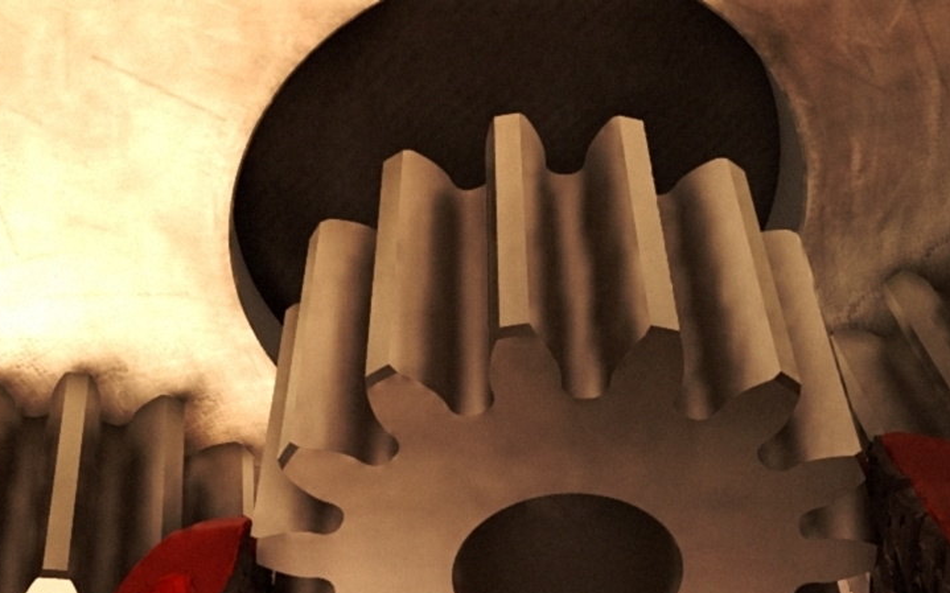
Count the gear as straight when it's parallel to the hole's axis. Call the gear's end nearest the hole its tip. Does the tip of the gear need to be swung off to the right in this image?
No.
